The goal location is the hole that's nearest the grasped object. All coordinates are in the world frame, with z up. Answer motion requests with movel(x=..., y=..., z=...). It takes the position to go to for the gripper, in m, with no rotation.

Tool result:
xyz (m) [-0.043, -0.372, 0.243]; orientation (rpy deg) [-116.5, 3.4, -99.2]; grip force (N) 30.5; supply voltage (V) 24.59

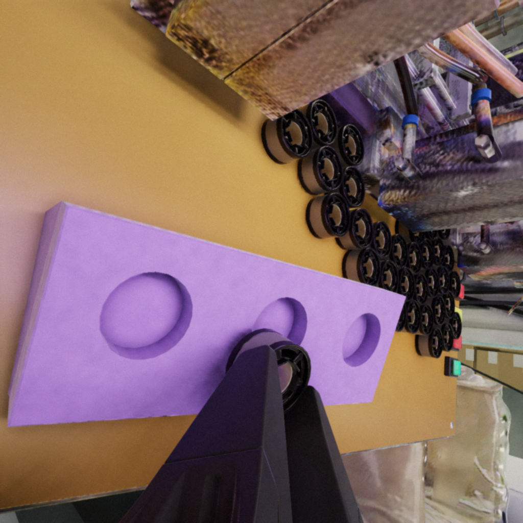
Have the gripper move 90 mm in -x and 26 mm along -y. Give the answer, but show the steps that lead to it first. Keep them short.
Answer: Now at [-0.043, -0.372, 0.243]
Move by [-0.090, -0.026, 0.000]
x: -0.043 - 0.090 = -0.133
y: -0.372 - 0.026 = -0.398
z: 0.243 + 0.000 = 0.243
Final answer: movel(x=-0.133, y=-0.398, z=0.243)
